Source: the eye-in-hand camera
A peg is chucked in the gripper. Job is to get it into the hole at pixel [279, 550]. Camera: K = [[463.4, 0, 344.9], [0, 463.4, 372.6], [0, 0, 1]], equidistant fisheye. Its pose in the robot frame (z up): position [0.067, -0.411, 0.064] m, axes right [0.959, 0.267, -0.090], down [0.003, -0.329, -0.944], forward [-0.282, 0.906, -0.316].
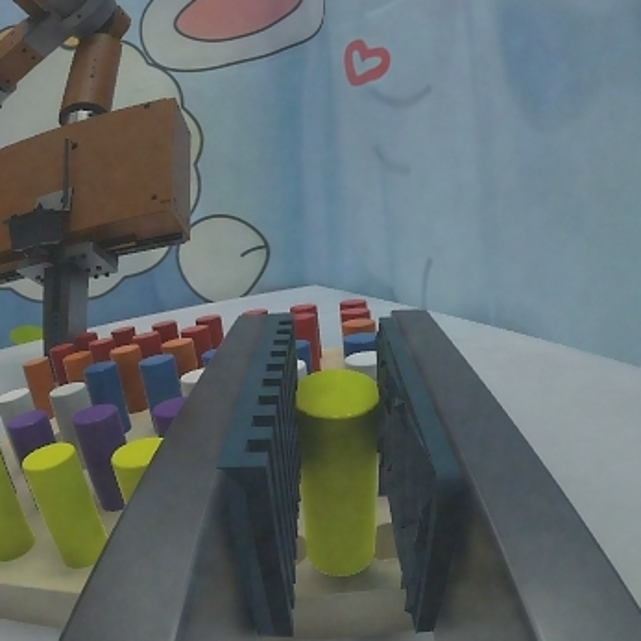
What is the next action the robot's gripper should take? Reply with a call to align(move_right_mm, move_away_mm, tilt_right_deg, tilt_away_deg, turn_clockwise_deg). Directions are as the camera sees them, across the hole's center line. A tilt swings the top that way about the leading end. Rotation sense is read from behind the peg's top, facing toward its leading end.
align(-13.6, 10.0, -2, 13, 0)

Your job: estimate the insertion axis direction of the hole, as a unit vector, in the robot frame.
[0.00, 0.00, -1.00]

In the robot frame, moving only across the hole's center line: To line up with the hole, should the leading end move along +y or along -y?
+y

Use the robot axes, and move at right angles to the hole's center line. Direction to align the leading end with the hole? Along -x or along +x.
-x

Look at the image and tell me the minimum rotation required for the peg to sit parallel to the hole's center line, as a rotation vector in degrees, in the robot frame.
[-11, -7, 0]

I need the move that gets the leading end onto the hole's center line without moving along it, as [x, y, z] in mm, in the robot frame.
[-16.6, 3.1, 0.0]

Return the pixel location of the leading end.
(341, 550)

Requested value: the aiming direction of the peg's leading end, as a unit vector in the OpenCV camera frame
[0.01, 0.86, 0.51]

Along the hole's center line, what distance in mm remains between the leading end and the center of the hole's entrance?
5 mm

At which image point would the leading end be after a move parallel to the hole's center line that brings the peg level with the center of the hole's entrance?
(343, 568)

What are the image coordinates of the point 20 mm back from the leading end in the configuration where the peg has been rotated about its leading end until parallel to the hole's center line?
(331, 470)
